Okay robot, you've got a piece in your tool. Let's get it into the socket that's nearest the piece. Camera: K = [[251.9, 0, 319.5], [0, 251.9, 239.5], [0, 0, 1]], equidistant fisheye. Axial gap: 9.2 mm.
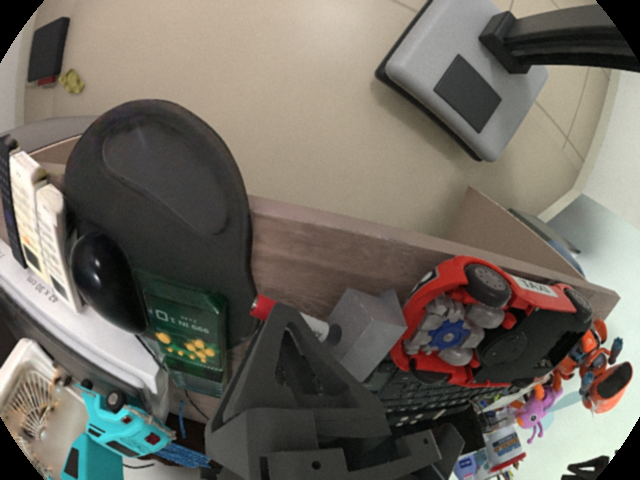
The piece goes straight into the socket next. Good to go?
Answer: No. Tilt the piece's rear end 8° down in the image and 7° closer to the camera, pivoting on its leading end. Then push it straight in.
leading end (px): (323, 333)
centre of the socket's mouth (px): (334, 335)
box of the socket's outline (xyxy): [326, 323, 341, 346]
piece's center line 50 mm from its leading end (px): (252, 303)
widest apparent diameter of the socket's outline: 23 px
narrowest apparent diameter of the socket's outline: 14 px
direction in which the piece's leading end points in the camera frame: [0.83, 0.47, 0.30]
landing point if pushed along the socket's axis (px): (334, 335)
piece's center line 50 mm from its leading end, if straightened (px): (251, 315)
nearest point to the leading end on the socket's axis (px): (323, 332)
